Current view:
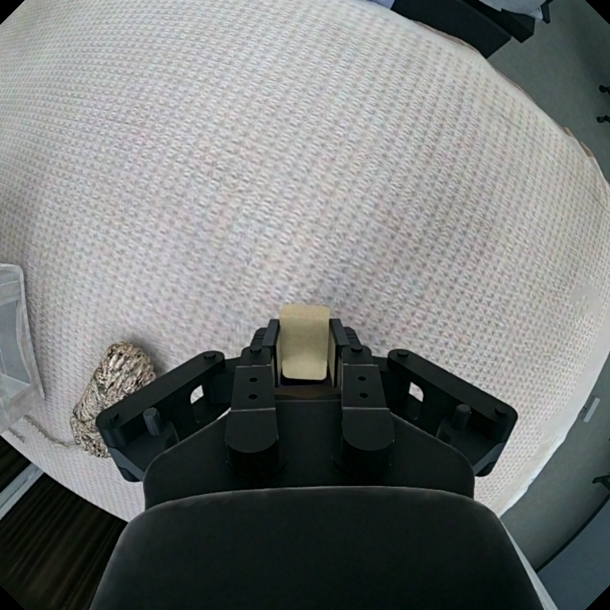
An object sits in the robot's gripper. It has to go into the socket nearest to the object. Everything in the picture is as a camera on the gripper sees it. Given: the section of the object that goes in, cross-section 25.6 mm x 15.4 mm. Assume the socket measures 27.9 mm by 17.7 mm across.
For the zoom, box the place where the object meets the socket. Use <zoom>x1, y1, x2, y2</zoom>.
<zoom>260, 300, 370, 410</zoom>
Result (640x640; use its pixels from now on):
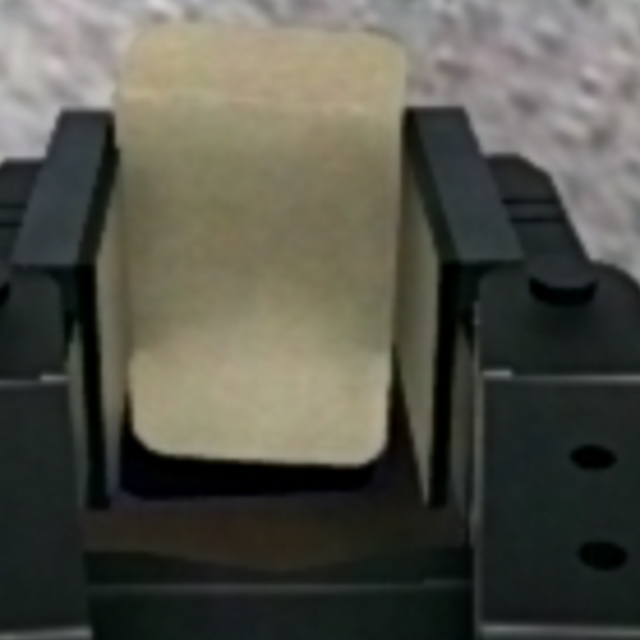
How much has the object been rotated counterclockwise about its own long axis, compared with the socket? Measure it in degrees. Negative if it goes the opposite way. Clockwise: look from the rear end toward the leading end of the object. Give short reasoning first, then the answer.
Across its leading end, its midline runs from (139, 407) to (386, 424)
Matched to the socket, that would run from (138, 419) to (385, 412)
So it's rolled about 8° clockwise
Answer: -8
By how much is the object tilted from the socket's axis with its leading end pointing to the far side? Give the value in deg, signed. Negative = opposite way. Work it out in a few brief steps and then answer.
Leading end at (262, 416)
30 mm back along its center line: (261, 171)
If it were straight, that would be at (259, 178)
The difference has a component of 6.2 px to the far side
At about 6.46 px/mm, that's 6.2 / 6.46 = 1.0 mm
Its rear end leans asin(1.0 / 30) = 2° that way, so its leading end points to the near side
Answer: -2
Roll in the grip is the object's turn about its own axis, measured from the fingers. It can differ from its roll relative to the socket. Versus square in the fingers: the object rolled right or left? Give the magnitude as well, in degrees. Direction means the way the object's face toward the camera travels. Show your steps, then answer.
Across its leading end, its midline runs from (139, 407) to (386, 424)
Square in the fingers, that would run from (138, 416) to (386, 414)
So it's rolled about 7° left
Answer: 7° left
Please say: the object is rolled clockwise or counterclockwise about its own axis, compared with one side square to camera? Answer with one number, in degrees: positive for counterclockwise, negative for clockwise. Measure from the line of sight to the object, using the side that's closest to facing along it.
-6
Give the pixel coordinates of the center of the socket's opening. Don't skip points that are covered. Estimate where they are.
(246, 433)
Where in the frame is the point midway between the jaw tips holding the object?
(264, 230)
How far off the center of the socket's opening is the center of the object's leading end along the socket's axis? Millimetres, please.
2.4 mm
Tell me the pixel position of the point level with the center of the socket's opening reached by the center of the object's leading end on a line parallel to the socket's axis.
(262, 433)
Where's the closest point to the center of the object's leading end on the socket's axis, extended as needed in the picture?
(245, 417)
